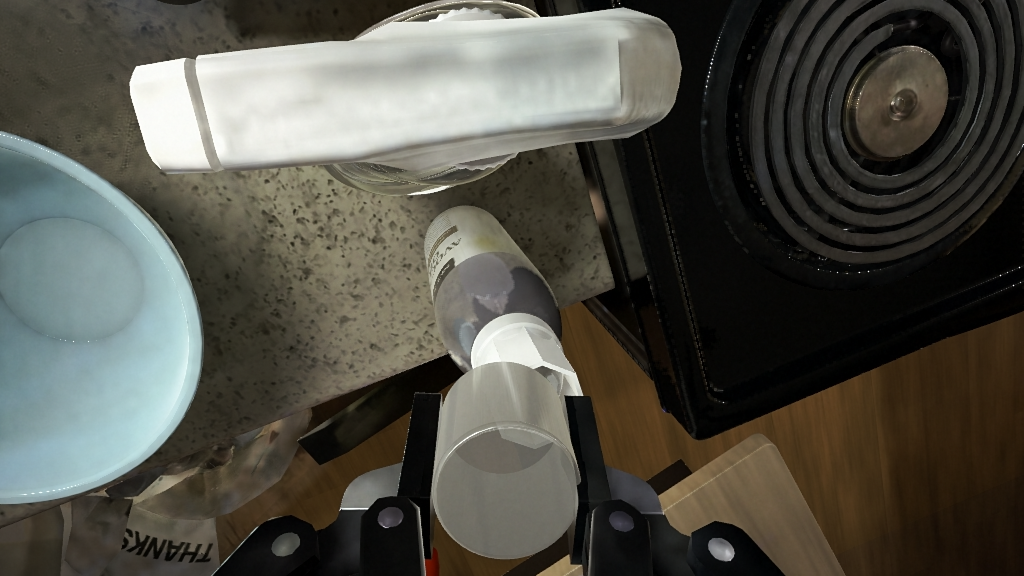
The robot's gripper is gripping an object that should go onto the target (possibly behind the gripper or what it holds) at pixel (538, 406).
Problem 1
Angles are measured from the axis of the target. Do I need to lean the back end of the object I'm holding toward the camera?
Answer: No.

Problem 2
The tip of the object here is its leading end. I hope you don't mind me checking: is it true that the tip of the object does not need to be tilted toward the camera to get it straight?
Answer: No

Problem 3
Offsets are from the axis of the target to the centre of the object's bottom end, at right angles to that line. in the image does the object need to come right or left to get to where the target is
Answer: right

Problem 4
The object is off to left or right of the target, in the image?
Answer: Left

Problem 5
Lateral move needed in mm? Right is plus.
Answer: 11.6 mm

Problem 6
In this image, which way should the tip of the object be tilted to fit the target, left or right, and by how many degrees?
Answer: Left, 5 degrees
